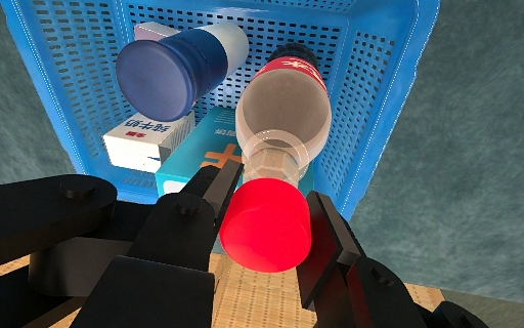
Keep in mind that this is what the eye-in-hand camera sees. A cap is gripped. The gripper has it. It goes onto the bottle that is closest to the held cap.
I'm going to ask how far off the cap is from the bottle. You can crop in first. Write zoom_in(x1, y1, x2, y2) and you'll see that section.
zoom_in(210, 110, 370, 270)
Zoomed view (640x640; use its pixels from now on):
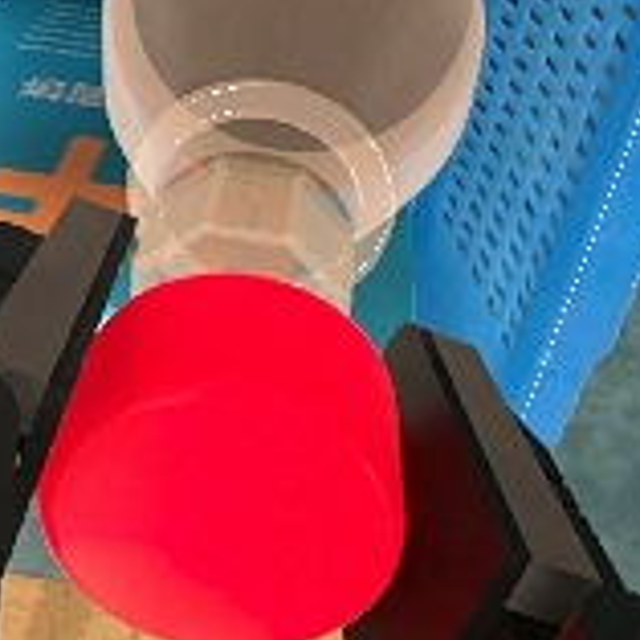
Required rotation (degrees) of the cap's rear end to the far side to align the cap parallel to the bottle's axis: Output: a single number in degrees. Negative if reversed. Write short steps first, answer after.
Leading end at (235, 400)
10 mm back along its center line: (224, 476)
If it were straight, that would be at (220, 484)
The difference has a component of 8.6 px to the near side
At about 7.97 px/mm, that's 8.6 / 7.97 = 1.1 mm
Its rear end leans asin(1.1 / 10) = 6° that way, so its leading end points to the far side
Answer: 6
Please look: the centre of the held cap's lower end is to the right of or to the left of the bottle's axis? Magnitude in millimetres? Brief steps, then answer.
Leading end at (235, 400), bottle at (235, 318)
Gap along the axis ≈ 11.3 mm
Pushed straight on, it lands at (249, 323)
Its miss has a component of 14.4 px right
Scale that way ≈ 9.68 px/mm
Offset = 14.4 / 9.68 = 1.5 mm
Answer: right, 1.5 mm
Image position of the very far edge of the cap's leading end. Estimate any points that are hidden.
(214, 514)
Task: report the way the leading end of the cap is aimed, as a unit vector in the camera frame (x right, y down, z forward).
[0.12, -0.46, 0.88]
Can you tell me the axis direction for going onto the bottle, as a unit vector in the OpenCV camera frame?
[0.15, -0.55, 0.82]
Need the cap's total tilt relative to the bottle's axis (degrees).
6°
